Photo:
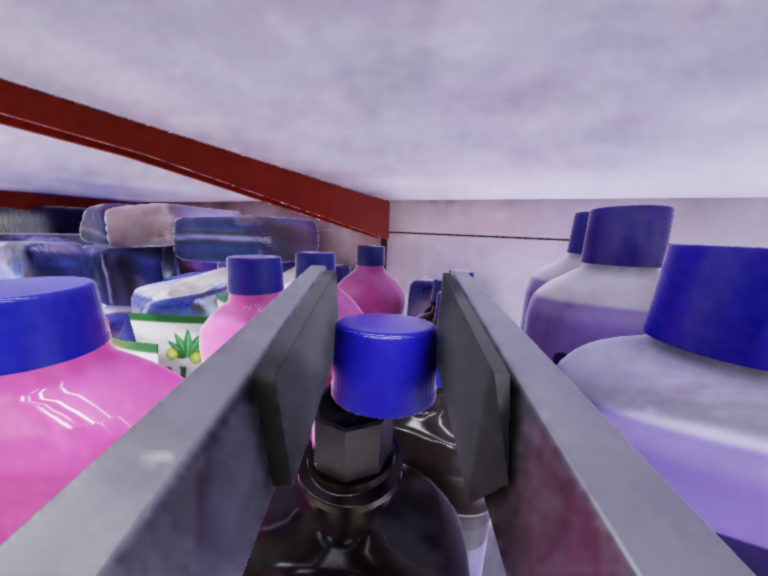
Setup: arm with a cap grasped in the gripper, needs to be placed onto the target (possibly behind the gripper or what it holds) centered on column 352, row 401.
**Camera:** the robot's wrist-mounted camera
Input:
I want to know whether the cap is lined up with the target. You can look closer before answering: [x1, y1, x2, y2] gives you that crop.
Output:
[250, 240, 530, 520]
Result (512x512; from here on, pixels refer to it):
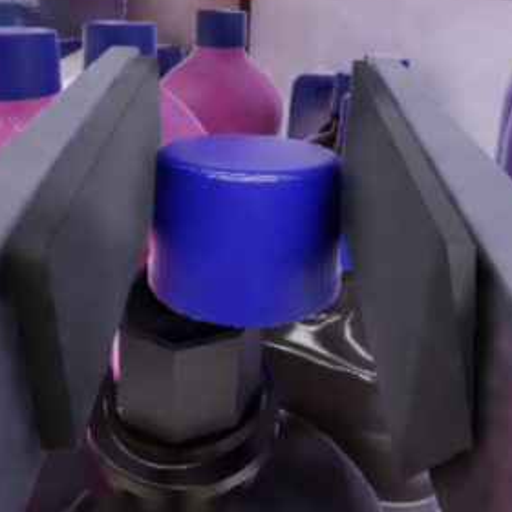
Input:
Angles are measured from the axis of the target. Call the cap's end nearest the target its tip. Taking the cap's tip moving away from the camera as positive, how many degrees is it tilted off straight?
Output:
-6.7°
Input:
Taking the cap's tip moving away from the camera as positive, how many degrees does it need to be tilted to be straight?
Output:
6.7°
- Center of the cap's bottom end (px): (244,274)
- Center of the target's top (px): (188,295)
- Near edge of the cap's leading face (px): (249,328)
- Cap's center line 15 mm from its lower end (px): (248,176)
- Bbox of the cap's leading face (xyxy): [148, 237, 340, 328]
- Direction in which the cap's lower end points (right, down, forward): [-0.04, 1.00, 0.09]
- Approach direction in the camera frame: [-0.04, 0.98, 0.20]
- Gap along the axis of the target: 4 mm
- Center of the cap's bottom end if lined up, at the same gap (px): (188,271)
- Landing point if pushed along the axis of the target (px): (243,298)
